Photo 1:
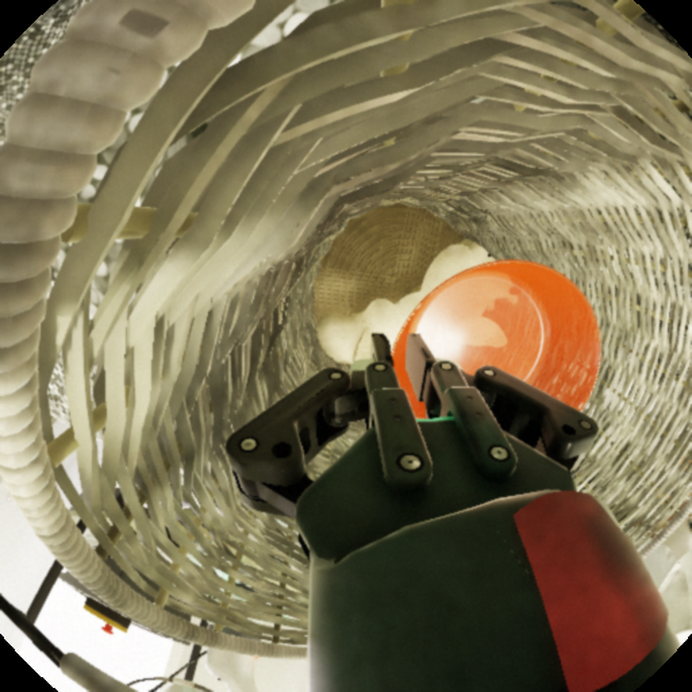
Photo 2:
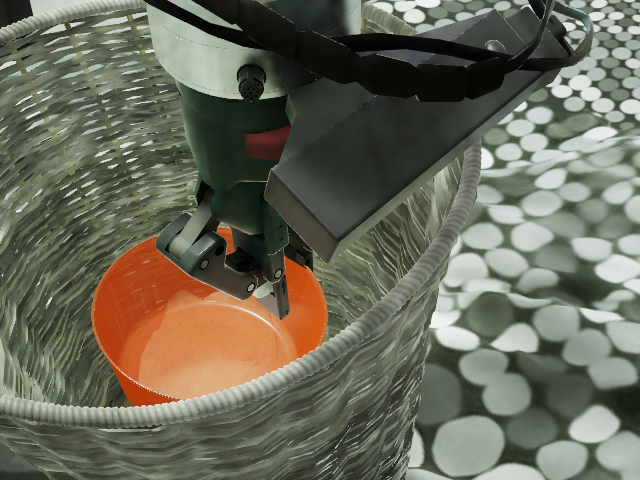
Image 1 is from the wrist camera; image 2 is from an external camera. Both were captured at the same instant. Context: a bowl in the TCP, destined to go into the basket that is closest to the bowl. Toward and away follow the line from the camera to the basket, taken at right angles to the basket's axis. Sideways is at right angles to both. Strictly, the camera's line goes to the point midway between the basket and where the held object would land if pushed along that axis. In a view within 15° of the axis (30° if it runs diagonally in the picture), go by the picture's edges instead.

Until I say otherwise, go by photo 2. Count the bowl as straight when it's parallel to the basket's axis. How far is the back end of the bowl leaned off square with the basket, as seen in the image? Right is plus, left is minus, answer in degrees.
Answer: 6°
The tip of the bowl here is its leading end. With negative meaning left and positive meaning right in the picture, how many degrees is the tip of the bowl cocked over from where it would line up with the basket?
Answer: -6°
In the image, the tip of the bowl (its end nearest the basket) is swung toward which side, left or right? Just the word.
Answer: left
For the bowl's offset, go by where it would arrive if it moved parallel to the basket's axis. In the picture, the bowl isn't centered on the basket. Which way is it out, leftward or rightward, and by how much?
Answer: Leftward, 5.3 mm
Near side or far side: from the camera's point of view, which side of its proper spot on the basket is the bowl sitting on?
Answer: Near side
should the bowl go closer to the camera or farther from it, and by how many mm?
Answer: farther from the camera, 21.1 mm
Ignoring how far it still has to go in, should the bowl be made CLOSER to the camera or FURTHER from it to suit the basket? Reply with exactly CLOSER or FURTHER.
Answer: FURTHER
